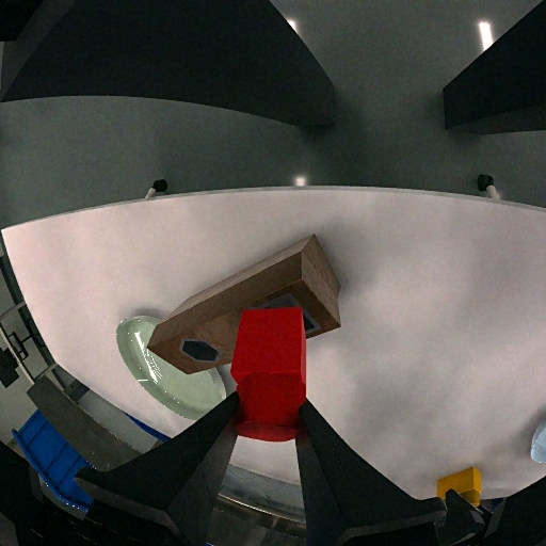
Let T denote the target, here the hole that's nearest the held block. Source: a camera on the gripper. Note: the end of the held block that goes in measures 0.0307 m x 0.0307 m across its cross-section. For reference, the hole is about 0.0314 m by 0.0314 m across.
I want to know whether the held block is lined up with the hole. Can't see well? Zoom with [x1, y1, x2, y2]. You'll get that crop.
[140, 190, 420, 470]
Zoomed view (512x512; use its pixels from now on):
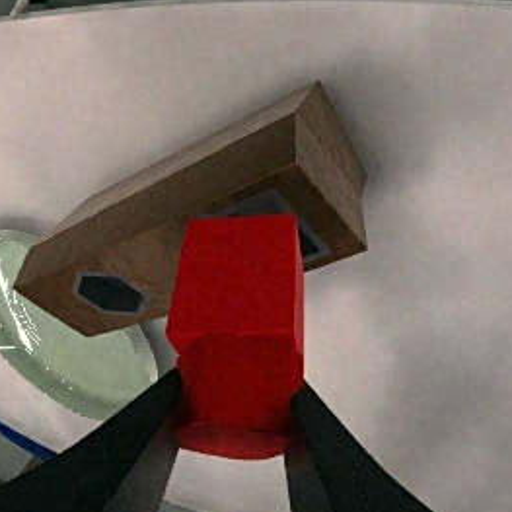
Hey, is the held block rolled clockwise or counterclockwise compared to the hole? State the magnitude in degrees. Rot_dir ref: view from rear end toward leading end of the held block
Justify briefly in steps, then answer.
Across its leading end, its midline runs from [198, 252] to [300, 247]
Matched to the hole, that would run from [208, 265] to [292, 233]
So it's rolled about 25° clockwise
So: Clockwise, 25 deg
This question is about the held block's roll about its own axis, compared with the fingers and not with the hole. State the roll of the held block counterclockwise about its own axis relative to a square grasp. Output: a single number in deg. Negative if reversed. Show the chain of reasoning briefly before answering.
Across its leading end, its midline runs from [198, 252] to [300, 247]
Square in the fingers, that would run from [197, 246] to [299, 253]
So it's rolled about 12° counterclockwise
So: 12
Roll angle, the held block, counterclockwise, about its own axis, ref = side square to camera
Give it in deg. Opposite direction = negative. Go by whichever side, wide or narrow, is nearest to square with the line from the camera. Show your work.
Across its leading end, its midline runs from [198, 252] to [300, 247]
Square to the camera, that would run from [197, 245] to [299, 254]
So it's rolled about 13° counterclockwise
So: 13
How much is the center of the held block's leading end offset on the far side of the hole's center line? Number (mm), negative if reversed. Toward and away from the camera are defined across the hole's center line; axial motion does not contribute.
-12.8
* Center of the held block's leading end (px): [248, 250]
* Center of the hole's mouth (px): [257, 241]
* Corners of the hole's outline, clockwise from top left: [191, 230], [270, 197], [320, 251], [246, 277]
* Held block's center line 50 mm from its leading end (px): [234, 410]
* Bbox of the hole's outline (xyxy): [191, 197, 320, 277]
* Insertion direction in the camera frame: [0.08, -0.65, 0.75]
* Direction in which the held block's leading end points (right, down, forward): [0.07, -0.65, 0.76]
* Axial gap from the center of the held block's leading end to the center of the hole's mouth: 13.8 mm
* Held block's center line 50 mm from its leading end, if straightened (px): [234, 410]
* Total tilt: 0 deg
